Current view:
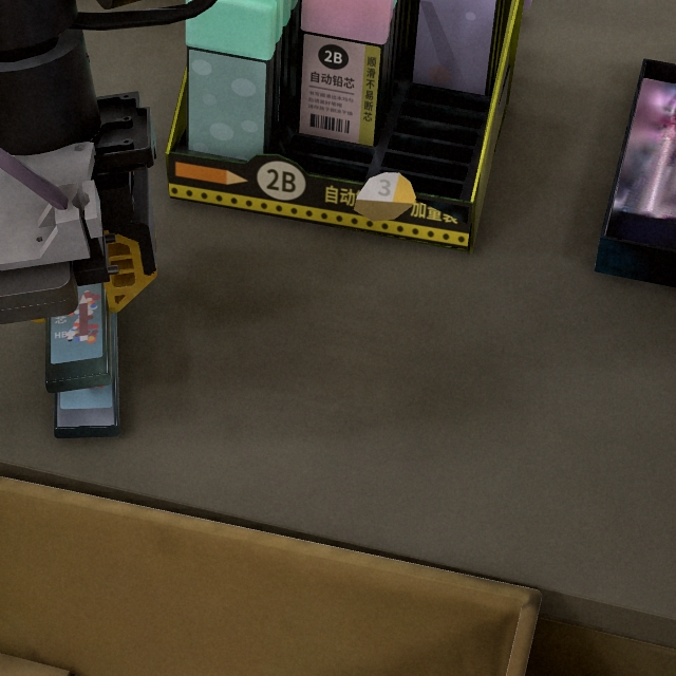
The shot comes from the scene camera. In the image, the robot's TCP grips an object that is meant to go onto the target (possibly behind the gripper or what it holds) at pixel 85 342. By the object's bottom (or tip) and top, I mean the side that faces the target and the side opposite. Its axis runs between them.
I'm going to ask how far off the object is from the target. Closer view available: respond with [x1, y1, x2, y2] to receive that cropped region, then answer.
[0, 150, 340, 490]
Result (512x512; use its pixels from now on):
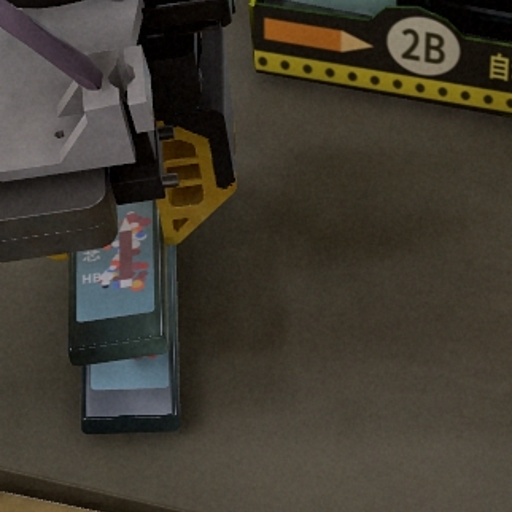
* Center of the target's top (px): [129, 290]
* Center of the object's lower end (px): [119, 247]
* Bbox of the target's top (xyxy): [81, 173, 178, 418]
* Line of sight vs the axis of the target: 46.1°
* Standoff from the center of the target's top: 16.2 mm
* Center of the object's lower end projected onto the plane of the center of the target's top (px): [121, 284]
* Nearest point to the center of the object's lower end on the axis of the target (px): [127, 253]
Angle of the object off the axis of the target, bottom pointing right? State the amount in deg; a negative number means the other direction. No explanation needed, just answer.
8.2
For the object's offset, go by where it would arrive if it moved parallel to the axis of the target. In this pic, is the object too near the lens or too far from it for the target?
Too far
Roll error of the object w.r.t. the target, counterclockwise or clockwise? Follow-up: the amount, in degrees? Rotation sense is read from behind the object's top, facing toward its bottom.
Counterclockwise, 0.5°
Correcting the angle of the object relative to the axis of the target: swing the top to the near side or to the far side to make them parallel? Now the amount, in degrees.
Near side, 4.8°
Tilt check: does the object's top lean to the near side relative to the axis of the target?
No
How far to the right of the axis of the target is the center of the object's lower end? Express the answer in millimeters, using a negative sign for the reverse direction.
-2.4
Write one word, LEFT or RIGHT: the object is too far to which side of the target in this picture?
LEFT
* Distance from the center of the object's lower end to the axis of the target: 3.9 mm
